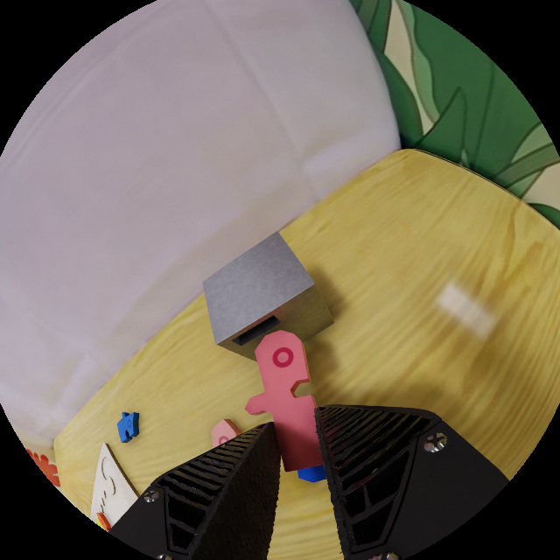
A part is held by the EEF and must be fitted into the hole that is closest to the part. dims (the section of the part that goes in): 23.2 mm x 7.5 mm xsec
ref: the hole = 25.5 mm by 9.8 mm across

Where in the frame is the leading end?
[275, 335]
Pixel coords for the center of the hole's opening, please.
[256, 331]
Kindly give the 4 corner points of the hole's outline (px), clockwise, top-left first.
[230, 340], [273, 315], [281, 322], [241, 345]
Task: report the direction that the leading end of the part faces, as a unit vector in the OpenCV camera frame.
[-0.22, -0.71, 0.67]
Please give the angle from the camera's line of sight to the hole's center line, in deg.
60
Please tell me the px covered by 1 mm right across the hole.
2.0
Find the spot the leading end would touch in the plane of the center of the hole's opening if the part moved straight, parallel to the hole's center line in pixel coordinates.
[272, 328]
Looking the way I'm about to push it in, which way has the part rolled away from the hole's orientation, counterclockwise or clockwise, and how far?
Clockwise, 8°.
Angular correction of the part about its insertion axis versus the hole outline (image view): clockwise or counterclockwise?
counterclockwise
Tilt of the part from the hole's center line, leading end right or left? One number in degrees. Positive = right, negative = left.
10
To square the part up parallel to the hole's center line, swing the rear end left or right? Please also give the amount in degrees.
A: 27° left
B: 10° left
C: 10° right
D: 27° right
C
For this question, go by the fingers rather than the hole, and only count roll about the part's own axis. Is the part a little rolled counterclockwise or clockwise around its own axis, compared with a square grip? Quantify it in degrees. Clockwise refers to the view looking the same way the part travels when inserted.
0°
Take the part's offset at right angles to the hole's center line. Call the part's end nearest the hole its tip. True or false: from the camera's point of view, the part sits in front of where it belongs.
False
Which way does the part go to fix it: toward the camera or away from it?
Toward the camera, 3.1 mm.
